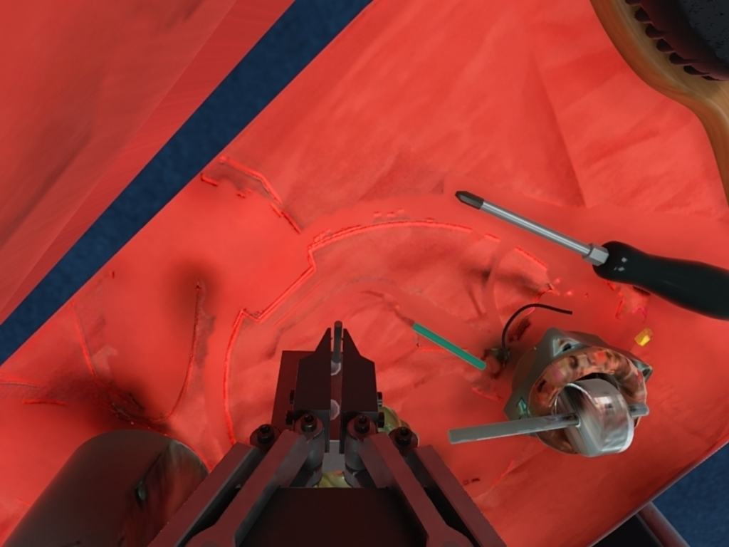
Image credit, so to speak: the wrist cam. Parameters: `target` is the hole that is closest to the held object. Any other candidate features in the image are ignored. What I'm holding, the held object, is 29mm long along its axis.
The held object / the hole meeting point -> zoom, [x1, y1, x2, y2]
[290, 290, 390, 390]
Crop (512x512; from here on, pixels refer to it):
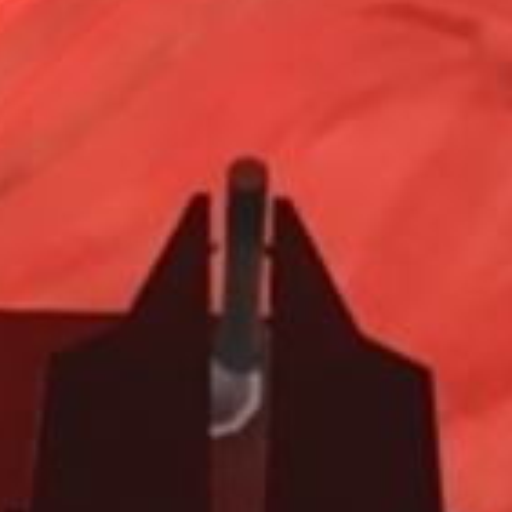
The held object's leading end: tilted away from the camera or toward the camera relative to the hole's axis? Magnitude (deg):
0°
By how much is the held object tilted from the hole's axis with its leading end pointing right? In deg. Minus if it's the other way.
-1
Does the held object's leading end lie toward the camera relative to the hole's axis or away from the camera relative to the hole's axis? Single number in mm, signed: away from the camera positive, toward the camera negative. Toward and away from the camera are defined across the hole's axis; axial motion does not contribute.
-2
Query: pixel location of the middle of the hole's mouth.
x=204, y=389
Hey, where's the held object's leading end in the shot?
x=239, y=358
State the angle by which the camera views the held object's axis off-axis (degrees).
35°
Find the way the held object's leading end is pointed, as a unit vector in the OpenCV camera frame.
[-0.07, 0.73, 0.68]
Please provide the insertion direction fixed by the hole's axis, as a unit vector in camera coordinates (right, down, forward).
[-0.06, 0.73, 0.68]
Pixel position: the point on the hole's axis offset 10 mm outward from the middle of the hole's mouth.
x=204, y=331
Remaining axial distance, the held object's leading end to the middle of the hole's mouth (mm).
9 mm
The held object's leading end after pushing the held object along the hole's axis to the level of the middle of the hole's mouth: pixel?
x=238, y=407
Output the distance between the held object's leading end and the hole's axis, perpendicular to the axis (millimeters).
4 mm
